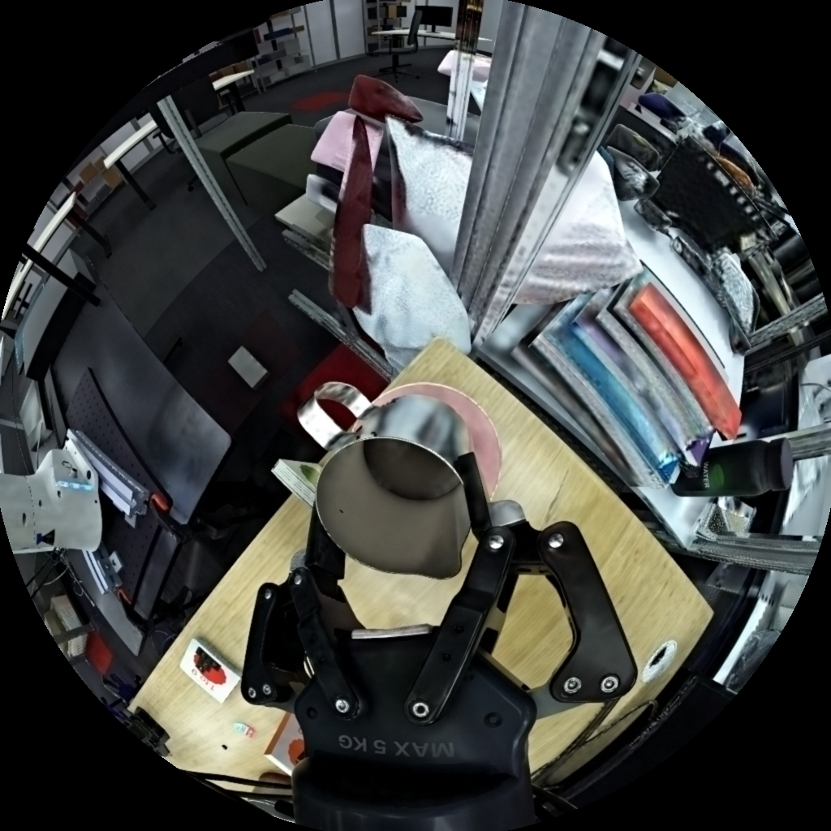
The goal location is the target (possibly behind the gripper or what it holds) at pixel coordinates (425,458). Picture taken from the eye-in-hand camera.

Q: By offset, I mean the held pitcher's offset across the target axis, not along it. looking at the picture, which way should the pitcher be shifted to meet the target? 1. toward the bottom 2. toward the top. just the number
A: 1
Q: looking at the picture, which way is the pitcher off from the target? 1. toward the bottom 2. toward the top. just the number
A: 2
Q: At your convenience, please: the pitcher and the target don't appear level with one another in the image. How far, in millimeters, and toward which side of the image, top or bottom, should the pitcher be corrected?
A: Toward the bottom, 4.0 mm
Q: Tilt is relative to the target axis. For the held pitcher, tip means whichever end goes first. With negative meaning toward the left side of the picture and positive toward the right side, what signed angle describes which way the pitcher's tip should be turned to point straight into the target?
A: -9°
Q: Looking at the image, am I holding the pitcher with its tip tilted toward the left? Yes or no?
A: No
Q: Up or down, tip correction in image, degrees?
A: Down 23°
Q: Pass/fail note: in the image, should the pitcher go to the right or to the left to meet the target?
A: To the right
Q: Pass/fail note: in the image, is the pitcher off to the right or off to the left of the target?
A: Off to the left
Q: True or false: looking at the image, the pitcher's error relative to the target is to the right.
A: False
